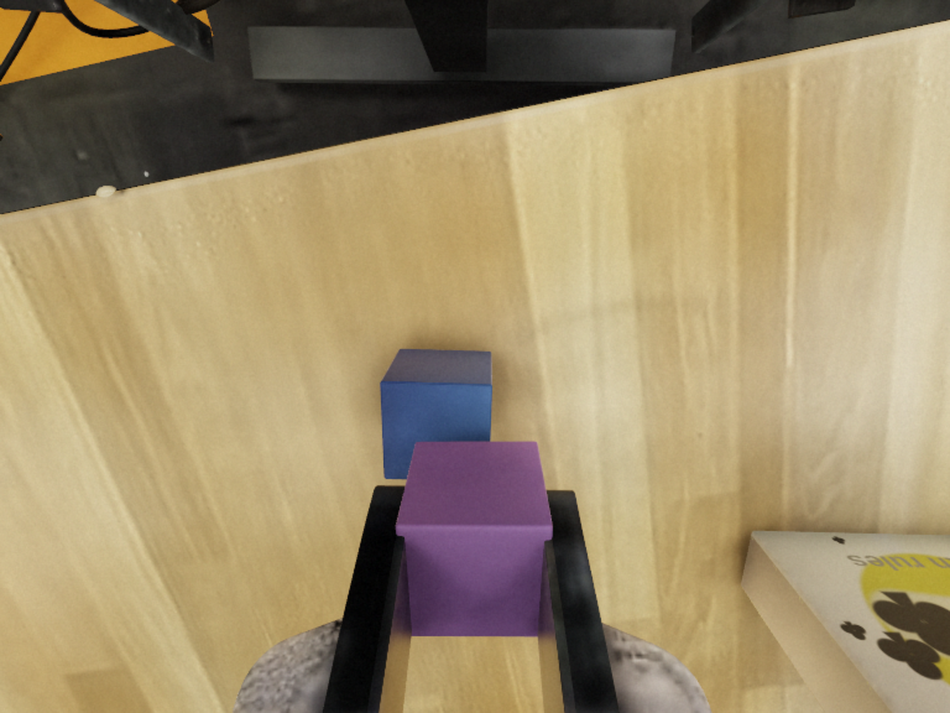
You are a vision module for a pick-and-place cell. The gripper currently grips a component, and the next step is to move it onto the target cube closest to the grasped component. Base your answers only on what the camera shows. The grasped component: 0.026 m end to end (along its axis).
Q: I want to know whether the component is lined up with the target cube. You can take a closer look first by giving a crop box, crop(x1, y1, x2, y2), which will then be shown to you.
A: crop(290, 300, 670, 680)
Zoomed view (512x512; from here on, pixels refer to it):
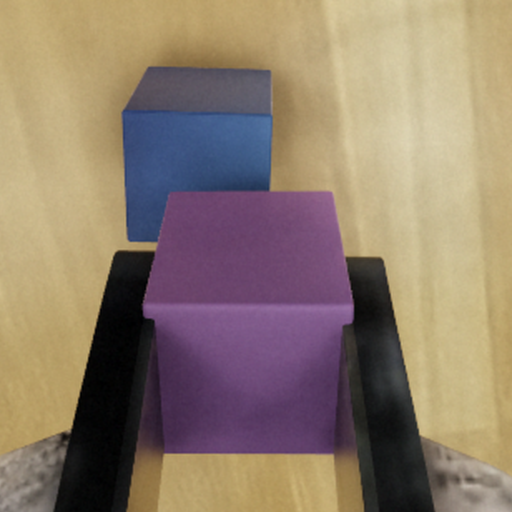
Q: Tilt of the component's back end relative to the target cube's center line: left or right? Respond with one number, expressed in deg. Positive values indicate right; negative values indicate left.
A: 1
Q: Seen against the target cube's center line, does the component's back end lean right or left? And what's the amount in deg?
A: Right, 1°
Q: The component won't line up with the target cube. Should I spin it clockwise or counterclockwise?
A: Spin it 2° clockwise.
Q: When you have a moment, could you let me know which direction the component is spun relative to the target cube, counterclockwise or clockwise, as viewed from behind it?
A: Counterclockwise
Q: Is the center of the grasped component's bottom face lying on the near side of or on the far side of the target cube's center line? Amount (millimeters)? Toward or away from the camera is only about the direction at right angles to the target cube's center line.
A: Far side, 7 mm
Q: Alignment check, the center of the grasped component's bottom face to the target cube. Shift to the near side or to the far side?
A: Near side
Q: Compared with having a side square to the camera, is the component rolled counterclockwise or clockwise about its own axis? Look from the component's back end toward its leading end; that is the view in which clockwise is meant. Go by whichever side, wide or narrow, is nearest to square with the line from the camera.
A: Counterclockwise
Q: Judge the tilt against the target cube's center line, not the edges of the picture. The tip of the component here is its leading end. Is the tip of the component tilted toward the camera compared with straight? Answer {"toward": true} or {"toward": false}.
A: {"toward": true}
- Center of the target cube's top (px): (196, 181)
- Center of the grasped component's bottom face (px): (252, 256)
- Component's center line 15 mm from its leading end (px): (250, 324)
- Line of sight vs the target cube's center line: 28°
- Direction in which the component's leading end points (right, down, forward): [0.02, -0.38, 0.92]
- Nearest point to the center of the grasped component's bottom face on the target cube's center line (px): (190, 210)
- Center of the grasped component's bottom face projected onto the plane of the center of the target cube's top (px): (253, 224)
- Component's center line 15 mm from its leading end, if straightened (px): (249, 318)
